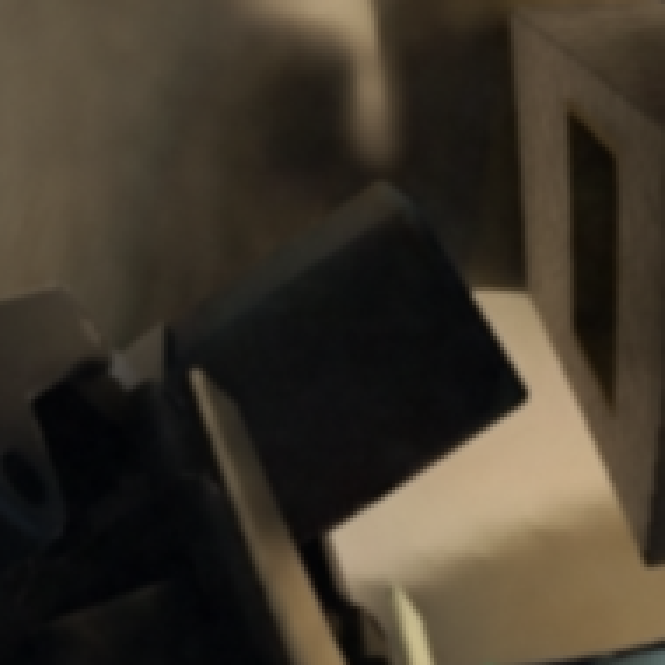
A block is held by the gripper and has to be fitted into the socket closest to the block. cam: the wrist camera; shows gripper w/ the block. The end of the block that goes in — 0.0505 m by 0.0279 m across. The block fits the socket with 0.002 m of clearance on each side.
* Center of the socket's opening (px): [592, 257]
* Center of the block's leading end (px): [460, 285]
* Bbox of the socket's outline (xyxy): [567, 106, 617, 410]
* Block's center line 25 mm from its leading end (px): [360, 352]
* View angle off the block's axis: 85°
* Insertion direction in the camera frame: [0.99, -0.15, -0.03]
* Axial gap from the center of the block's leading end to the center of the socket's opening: 27.1 mm
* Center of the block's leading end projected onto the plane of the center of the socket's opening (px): [586, 267]
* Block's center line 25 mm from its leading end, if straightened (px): [341, 303]
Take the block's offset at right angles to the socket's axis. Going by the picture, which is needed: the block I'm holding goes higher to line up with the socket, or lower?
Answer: higher
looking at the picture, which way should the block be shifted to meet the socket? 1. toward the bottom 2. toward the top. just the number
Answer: 2
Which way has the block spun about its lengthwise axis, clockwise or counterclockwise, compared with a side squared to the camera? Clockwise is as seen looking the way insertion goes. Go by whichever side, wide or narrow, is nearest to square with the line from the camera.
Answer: Clockwise
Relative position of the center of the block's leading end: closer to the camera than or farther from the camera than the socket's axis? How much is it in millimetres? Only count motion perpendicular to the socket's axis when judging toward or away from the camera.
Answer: Can't tell exactly from this view: probably between 4.0 mm farther and 16.0 mm farther. I'd look again from closer, or from another side.
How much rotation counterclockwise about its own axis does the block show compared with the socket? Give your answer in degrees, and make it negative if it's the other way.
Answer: 6
